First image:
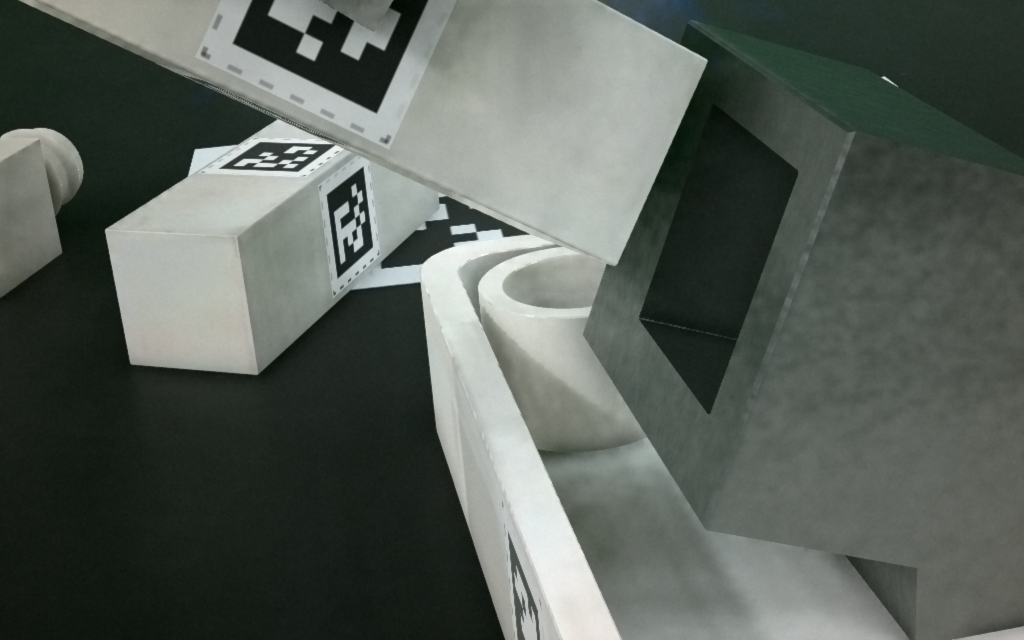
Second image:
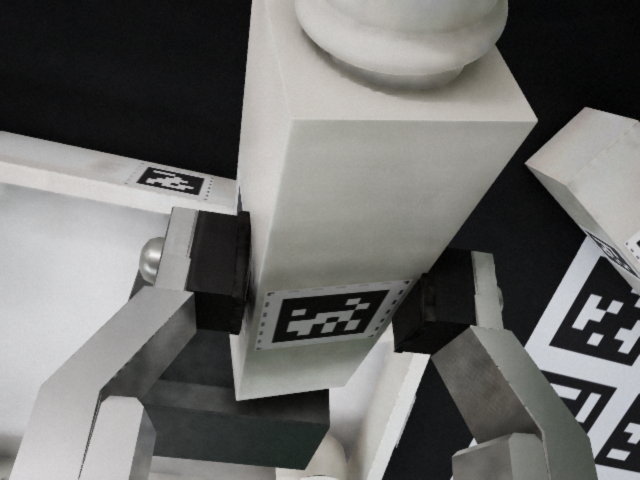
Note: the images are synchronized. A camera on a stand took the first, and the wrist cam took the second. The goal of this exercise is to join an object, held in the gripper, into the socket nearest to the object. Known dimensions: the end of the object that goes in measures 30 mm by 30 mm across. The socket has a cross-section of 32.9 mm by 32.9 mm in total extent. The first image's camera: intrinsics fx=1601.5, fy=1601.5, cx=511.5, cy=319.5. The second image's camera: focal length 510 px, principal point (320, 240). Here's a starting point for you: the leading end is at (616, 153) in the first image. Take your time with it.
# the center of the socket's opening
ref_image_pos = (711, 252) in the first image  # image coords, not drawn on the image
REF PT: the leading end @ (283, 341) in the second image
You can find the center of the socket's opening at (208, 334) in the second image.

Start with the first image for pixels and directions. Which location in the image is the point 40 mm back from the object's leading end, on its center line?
(366, 30)

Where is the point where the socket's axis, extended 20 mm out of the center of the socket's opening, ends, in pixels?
(570, 219)

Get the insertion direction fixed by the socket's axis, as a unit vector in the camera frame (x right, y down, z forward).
[0.94, 0.20, 0.29]

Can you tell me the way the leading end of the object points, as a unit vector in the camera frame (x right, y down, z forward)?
[0.84, 0.36, 0.40]

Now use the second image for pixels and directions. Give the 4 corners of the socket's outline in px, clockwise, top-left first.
(163, 283), (267, 300), (259, 391), (137, 376)

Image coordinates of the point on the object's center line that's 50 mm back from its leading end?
(316, 247)

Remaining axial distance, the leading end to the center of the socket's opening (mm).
9.5 mm

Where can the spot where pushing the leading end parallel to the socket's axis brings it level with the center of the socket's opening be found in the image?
(277, 359)

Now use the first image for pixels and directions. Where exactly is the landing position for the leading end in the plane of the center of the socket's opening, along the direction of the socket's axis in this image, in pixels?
(677, 168)

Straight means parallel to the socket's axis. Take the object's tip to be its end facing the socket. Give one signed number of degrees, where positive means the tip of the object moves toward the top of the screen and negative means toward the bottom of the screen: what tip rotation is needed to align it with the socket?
10.9

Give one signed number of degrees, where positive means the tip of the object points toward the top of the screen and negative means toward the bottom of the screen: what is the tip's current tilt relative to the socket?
-10.9

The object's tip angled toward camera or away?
away

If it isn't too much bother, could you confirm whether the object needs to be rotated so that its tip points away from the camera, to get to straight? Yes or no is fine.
No

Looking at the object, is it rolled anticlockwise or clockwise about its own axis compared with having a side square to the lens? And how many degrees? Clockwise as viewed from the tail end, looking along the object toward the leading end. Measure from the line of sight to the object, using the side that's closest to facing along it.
anticlockwise, 5.7°

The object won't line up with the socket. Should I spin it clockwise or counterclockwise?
Spin it 13.0° clockwise.

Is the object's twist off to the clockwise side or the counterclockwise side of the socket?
counterclockwise

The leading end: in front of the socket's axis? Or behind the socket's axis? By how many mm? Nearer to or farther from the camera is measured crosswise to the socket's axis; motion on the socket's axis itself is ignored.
behind, 19.2 mm

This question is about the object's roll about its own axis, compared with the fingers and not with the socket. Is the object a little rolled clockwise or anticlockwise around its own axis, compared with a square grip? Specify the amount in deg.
anticlockwise, 13.1°
